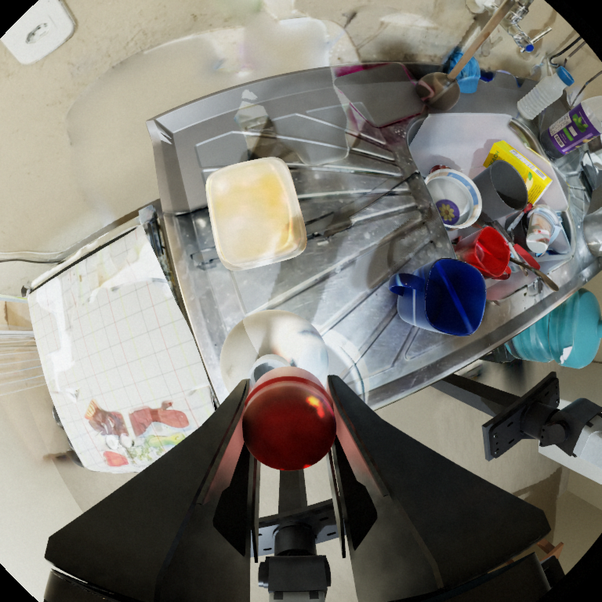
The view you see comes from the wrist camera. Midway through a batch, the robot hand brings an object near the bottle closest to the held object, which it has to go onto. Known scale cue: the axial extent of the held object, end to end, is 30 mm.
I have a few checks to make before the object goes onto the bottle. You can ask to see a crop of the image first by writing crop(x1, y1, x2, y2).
crop(230, 330, 360, 460)
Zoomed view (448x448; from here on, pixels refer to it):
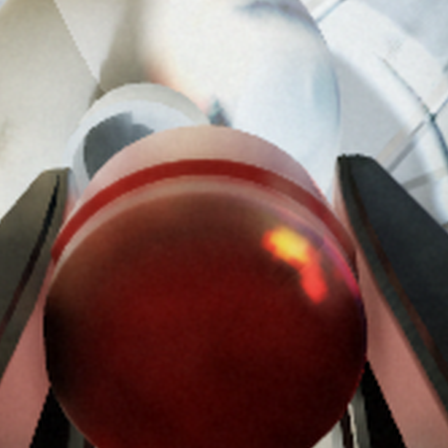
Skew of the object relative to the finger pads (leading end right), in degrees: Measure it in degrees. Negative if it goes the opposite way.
0.1
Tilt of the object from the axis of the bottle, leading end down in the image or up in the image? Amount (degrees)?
Down, 3.2°
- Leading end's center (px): (203, 251)
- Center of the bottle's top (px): (139, 177)
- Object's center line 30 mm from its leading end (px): (205, 356)
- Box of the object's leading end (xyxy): [71, 123, 335, 371]
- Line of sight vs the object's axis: 15.7°
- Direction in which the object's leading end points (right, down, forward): [-0.05, 0.10, 0.99]
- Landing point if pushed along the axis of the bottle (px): (202, 174)
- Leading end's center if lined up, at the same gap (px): (118, 255)
